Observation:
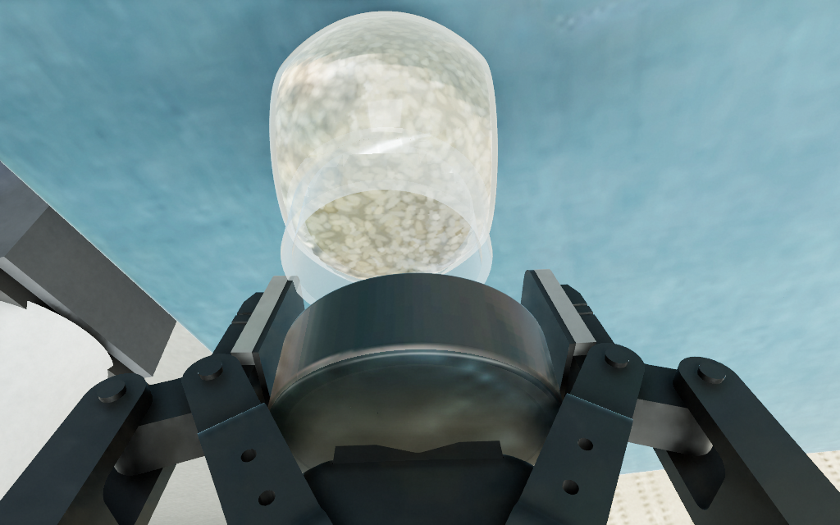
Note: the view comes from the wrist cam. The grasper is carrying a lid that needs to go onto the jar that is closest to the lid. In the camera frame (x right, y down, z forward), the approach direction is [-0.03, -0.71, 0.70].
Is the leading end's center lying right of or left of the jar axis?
Right
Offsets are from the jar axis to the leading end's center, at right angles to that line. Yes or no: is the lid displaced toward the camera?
No
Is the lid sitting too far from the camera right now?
Yes
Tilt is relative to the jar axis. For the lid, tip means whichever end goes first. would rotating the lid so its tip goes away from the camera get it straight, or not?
no
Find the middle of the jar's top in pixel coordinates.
(388, 266)
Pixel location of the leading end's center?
(415, 366)
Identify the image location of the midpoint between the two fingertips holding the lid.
(412, 292)
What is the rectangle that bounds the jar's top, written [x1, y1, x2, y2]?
[280, 179, 492, 328]
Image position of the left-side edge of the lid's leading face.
(284, 366)
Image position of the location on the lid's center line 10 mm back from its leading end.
(415, 401)
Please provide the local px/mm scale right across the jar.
3.5
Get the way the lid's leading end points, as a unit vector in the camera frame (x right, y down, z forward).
[-0.02, -0.66, 0.75]
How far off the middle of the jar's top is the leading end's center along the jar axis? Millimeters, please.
29.4 mm
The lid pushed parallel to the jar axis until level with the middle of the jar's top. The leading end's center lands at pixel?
(412, 279)
